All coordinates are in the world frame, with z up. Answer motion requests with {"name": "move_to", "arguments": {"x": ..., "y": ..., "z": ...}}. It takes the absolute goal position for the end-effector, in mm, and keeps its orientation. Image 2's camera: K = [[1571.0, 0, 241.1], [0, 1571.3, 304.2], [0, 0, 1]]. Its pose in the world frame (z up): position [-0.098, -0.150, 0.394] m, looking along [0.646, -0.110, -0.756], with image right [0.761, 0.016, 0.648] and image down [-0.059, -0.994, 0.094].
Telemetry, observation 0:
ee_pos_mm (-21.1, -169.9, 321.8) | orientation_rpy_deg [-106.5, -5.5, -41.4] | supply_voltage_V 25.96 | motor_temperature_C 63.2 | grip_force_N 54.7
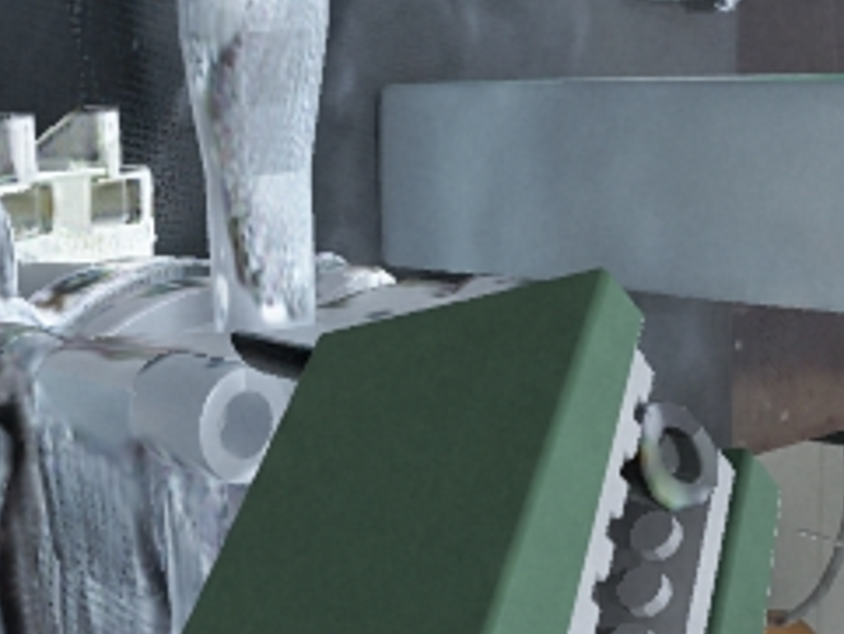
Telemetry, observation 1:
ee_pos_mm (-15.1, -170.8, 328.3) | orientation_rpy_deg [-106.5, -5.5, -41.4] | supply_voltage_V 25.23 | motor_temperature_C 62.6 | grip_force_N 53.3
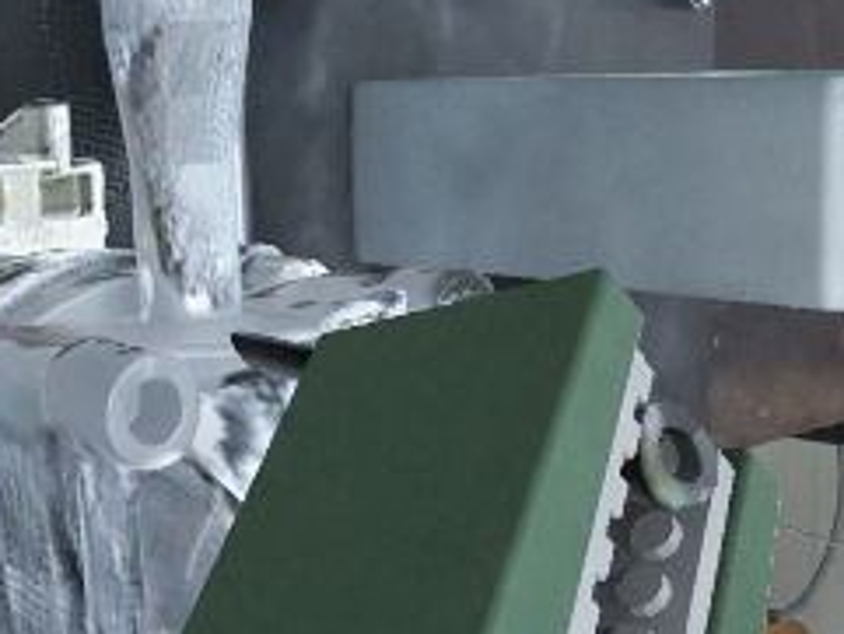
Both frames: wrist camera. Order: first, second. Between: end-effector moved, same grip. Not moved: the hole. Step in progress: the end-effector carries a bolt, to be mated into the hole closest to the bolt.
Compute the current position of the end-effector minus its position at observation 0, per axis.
(6.0, -0.9, 6.5)

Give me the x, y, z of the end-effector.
(-15.1, -170.8, 328.3)

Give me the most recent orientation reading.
[-106.5, -5.5, -41.4]
